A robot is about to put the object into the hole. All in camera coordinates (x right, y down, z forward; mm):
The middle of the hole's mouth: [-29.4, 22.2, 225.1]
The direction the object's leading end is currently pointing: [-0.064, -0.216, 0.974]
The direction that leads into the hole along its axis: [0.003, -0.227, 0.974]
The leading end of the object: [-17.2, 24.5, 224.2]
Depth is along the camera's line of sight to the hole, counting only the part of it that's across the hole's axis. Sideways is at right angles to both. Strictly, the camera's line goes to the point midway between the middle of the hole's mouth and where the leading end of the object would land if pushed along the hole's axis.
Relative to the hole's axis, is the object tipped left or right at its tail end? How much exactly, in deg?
3° right
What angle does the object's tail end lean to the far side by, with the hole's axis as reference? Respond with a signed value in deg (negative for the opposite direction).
-2
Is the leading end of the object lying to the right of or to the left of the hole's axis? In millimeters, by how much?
12 mm right
